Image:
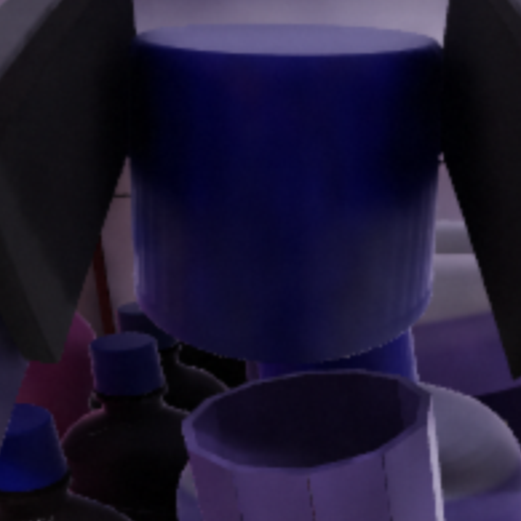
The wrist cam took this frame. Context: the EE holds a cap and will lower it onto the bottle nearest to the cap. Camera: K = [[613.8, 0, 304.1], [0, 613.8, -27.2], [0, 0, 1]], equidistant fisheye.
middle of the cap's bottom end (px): (283, 279)
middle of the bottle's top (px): (305, 414)
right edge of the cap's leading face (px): (426, 272)
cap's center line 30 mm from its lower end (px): (285, 59)
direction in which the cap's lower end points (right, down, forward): [-0.02, 1.00, 0.00]
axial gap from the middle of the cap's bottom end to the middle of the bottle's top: 19.0 mm
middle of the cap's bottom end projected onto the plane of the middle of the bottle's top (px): (301, 405)
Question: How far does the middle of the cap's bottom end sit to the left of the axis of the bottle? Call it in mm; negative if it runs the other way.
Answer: 0.2
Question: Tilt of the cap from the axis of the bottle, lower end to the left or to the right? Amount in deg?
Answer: left, 7°
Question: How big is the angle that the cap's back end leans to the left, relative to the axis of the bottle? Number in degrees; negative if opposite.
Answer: -7
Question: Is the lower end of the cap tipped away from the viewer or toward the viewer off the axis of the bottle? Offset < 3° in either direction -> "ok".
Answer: away
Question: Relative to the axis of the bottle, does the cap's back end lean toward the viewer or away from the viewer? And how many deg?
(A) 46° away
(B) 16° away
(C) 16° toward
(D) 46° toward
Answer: C
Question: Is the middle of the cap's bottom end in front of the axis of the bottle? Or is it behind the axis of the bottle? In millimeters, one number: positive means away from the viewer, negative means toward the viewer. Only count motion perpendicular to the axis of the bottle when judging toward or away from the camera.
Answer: 3.2
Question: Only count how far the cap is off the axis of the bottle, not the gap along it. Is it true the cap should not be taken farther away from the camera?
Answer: Yes
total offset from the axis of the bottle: 3.3 mm
